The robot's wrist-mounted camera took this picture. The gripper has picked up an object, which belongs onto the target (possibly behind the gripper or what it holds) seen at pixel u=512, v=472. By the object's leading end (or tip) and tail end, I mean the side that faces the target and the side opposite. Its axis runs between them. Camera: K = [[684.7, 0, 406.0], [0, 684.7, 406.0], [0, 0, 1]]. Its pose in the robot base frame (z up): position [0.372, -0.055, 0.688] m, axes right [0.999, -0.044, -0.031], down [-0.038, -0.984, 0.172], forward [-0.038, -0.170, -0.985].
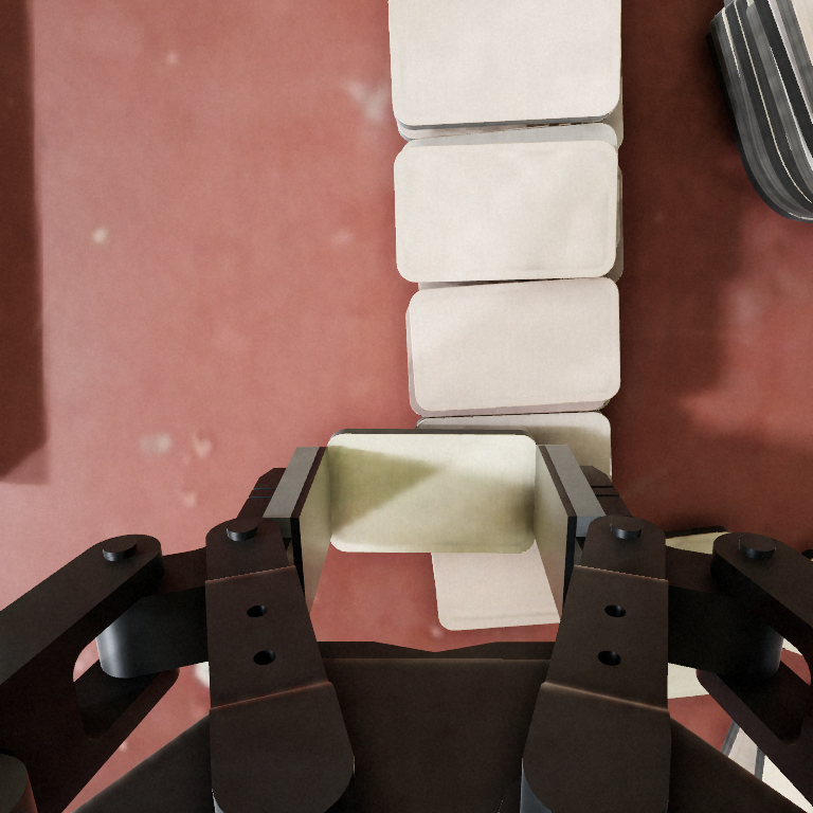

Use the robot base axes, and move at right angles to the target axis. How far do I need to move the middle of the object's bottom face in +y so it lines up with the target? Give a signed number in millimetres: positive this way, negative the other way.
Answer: +0.6

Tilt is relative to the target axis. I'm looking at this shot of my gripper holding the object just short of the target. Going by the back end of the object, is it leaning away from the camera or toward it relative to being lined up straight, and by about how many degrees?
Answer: Away from the camera, 4°

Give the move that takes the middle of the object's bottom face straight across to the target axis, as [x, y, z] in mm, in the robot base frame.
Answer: [19.9, 0.6, 0.0]

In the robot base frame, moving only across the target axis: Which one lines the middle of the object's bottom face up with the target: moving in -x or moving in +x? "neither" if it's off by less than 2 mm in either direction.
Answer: +x

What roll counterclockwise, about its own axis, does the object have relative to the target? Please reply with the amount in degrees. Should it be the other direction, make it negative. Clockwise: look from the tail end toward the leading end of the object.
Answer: -3

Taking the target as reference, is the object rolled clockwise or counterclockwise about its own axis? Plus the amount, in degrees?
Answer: Clockwise, 3 degrees

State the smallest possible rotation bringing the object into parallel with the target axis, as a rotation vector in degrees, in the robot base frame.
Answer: [-4, 0, 0]

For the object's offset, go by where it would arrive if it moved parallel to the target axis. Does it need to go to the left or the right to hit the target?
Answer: right

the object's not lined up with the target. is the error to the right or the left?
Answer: to the left

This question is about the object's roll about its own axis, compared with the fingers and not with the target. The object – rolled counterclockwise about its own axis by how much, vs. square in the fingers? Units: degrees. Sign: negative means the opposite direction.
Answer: -1

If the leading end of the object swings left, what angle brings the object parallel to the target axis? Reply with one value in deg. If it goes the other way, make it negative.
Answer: +1

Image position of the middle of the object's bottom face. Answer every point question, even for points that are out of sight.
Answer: (431,487)

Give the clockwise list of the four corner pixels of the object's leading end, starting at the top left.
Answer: (328,428), (536,429), (531,545), (332,542)

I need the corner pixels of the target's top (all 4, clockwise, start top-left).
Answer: (412,418), (611,410), (611,525), (417,531)

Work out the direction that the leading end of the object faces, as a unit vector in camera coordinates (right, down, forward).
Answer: [0.03, -0.23, 0.97]

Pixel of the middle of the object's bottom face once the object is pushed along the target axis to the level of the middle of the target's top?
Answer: (431,477)
